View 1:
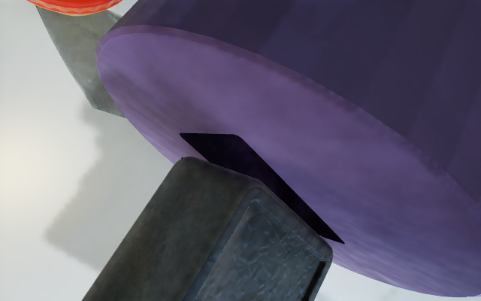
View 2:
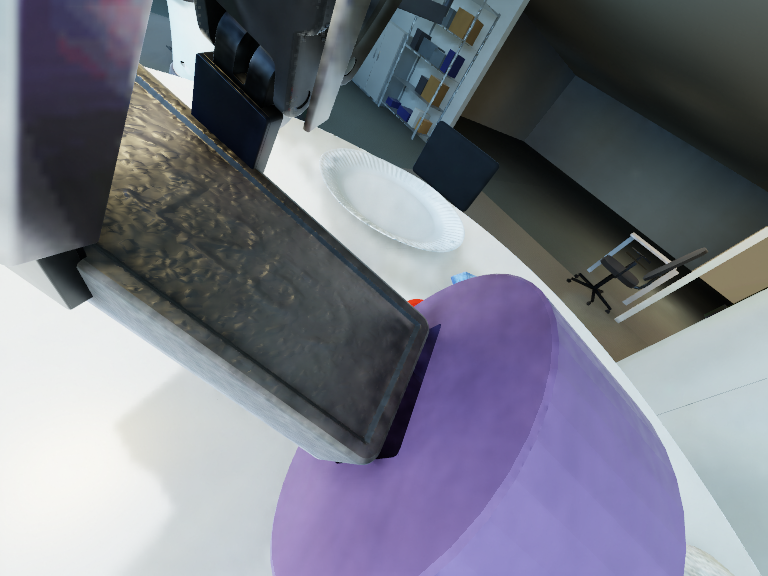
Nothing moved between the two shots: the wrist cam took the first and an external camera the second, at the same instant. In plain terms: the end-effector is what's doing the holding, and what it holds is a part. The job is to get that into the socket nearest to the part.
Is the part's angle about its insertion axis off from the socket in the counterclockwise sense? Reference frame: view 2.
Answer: No.
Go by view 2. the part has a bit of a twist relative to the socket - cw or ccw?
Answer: cw
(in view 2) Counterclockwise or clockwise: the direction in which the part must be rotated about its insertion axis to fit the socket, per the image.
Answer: counterclockwise
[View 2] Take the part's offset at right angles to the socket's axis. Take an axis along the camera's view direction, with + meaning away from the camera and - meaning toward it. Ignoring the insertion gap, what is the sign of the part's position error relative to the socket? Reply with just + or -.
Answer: -
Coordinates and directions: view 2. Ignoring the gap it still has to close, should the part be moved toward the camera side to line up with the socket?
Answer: No
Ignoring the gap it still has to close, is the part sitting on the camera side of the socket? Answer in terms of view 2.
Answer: Yes
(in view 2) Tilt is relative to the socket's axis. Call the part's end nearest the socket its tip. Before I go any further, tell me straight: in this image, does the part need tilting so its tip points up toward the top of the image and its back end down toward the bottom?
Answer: No
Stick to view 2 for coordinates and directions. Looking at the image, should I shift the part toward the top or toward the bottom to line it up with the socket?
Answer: Shift it toward the top of the image.
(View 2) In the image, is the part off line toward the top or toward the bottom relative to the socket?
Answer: Toward the bottom
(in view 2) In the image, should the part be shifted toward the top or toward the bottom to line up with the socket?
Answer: Toward the top
